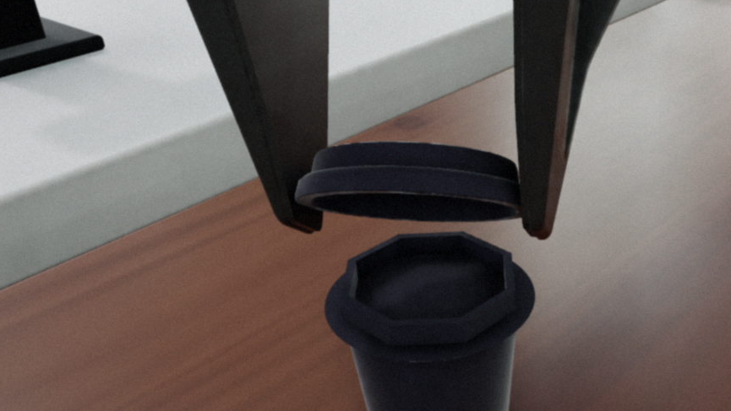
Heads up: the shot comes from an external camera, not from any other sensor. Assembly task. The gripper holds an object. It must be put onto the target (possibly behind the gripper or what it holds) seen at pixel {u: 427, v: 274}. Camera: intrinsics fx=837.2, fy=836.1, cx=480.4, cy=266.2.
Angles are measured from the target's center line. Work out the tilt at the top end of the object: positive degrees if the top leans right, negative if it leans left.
+7°
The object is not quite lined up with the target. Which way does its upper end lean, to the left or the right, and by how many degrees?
To the right, 7°
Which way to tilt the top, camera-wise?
Toward the camera.
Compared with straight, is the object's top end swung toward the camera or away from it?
The top end is swung away from the camera.
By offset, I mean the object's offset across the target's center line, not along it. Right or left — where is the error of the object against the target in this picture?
Left
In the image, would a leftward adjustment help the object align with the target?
No
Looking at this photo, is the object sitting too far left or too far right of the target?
It's sitting too far left.
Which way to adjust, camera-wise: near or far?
Far.
